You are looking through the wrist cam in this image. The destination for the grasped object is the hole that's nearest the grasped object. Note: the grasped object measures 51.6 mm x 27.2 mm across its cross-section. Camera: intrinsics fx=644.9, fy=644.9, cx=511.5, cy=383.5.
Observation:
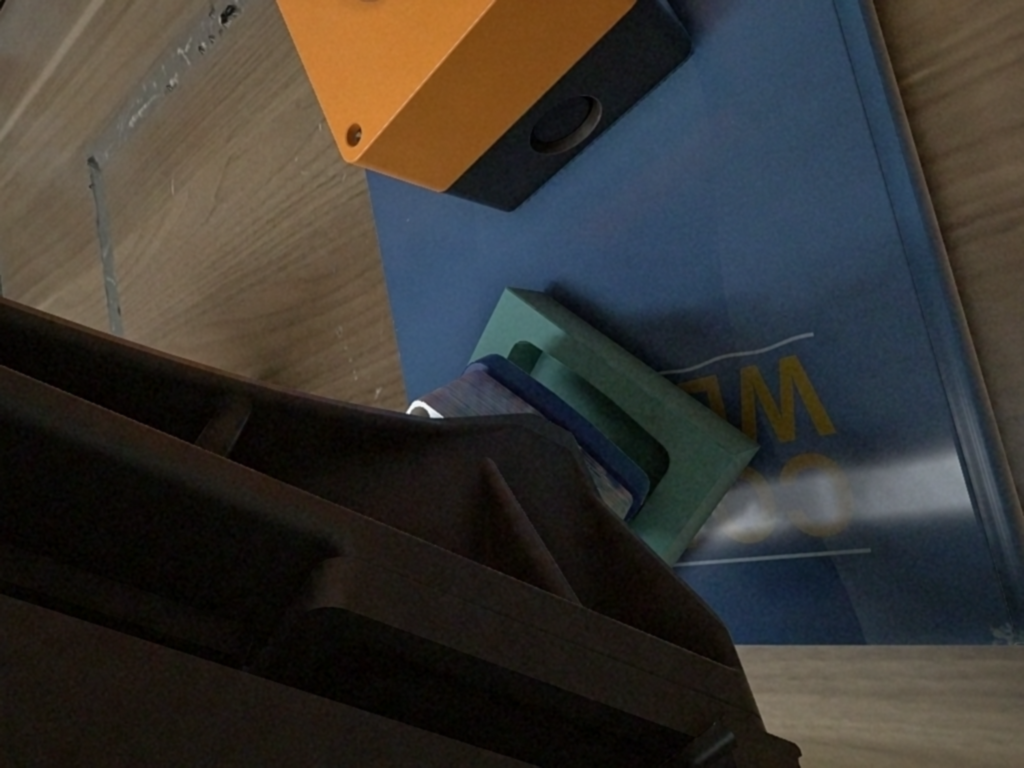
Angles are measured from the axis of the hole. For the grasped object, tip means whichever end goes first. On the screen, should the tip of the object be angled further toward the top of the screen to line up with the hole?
No
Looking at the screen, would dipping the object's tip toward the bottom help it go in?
Yes
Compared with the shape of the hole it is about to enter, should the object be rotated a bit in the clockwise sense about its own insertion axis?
No
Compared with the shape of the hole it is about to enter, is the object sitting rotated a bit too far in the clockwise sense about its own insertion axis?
Yes
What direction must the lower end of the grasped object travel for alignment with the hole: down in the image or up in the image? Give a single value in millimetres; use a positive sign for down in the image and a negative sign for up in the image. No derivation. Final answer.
-2.2
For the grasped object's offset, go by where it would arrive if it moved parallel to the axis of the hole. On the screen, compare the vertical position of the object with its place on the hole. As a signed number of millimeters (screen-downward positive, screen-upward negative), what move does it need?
-2.2 mm
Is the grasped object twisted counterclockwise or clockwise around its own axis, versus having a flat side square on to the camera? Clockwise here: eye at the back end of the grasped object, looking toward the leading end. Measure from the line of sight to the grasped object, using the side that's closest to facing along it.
Counterclockwise
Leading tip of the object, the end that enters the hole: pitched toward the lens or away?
Away
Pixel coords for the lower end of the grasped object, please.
(546, 446)
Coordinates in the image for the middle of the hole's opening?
(566, 434)
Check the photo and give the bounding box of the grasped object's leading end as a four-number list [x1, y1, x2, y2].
[445, 342, 660, 547]
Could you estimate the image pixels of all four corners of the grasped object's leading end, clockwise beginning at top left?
(497, 342), (660, 476), (595, 547), (445, 419)
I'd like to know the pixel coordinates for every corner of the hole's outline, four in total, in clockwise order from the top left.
(521, 330), (679, 452), (615, 547), (475, 419)
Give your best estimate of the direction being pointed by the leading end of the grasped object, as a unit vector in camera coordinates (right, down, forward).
[0.38, -0.24, 0.89]
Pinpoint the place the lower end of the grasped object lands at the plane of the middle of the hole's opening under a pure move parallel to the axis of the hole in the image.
(567, 442)
